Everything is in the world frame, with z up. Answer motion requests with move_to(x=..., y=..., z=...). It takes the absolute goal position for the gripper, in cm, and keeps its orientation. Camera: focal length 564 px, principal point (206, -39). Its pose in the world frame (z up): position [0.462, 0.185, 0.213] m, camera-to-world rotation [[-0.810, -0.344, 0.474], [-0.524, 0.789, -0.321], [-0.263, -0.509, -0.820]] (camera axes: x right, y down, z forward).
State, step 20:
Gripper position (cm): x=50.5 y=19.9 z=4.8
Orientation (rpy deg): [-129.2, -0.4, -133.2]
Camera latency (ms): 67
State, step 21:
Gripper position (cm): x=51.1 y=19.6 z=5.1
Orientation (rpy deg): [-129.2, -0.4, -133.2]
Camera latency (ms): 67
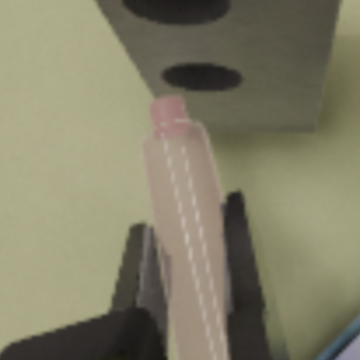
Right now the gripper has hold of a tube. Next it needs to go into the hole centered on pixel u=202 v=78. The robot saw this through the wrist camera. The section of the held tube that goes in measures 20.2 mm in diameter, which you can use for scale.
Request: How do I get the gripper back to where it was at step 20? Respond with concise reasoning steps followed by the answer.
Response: Now at x=51.1 y=19.6 z=5.1
Move by x=-0.6 y=0.3 z=-0.3
x: 51.1 - 0.6 = 50.5
y: 19.6 + 0.3 = 19.9
z: 5.1 - 0.3 = 4.8
Final answer: move_to(x=50.5, y=19.9, z=4.8)
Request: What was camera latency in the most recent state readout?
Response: 67 ms
